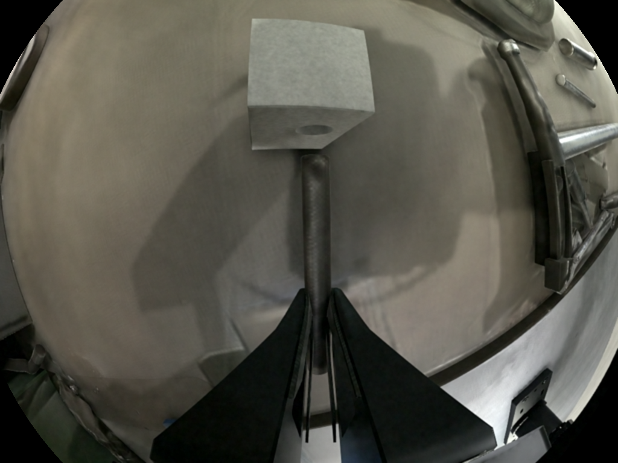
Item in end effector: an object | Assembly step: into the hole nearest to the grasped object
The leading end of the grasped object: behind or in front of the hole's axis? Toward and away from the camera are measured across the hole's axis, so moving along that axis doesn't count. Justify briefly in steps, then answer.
Leading end at (315, 156), hole at (314, 130)
Gap along the axis ≈ 11.5 mm
Pushed straight in, it lands at (313, 127)
Its miss has a component of 2.9 px toward the viewer
Scale that way ≈ 0.68 px/mm
Offset = 2.9 / 0.68 = 4.3 mm
So: In front
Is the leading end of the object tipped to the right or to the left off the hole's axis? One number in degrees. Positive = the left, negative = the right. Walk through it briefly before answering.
Leading end at (315, 156)
50 mm back along its center line: (317, 282)
If it were straight, that would be at (319, 282)
The difference has a component of 1.5 px to the left
At about 2.46 px/mm, that's 1.5 / 2.46 = 0.6 mm
Its tail end leans asin(0.6 / 50) = 1° that way, so its leading end points to the right
So: -1
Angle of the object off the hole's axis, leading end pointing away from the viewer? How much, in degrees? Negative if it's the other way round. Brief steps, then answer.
Leading end at (315, 156)
50 mm back along its center line: (317, 282)
If it were straight, that would be at (319, 282)
The difference has a component of 0.2 px toward the viewer
At about 0.91 px/mm, that's 0.2 / 0.91 = 0.2 mm
Its tail end leans asin(0.2 / 50) = 0° that way
So: 0
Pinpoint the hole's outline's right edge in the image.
(333, 129)
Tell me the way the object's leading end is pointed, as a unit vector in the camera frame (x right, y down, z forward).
[-0.03, -0.99, -0.15]
